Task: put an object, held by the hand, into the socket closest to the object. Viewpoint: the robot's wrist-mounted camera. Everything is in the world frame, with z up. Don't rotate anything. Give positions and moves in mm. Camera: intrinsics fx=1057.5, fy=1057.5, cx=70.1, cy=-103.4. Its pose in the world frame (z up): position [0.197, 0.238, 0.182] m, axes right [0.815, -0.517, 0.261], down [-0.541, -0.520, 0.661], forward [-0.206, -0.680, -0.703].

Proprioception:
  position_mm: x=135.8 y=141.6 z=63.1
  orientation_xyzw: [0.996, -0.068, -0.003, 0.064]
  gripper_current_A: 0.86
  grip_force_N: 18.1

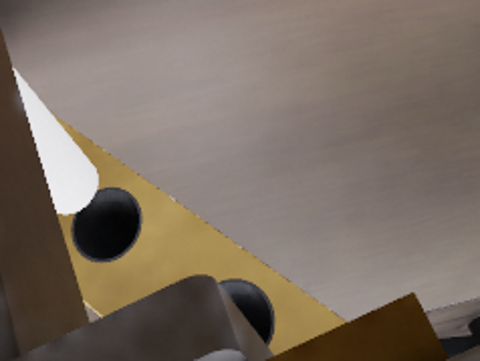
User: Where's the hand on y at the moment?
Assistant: 141.6
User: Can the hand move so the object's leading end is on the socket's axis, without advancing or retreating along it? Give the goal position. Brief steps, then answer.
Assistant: Now at x=135.8 y=141.6 z=63.1
Move by x=2.5 y=-0.3 z=6.5
x: 135.8 + 2.5 = 138.3
y: 141.6 - 0.3 = 141.3
z: 63.1 + 6.5 = 69.6
Answer: x=138.3 y=141.3 z=69.6
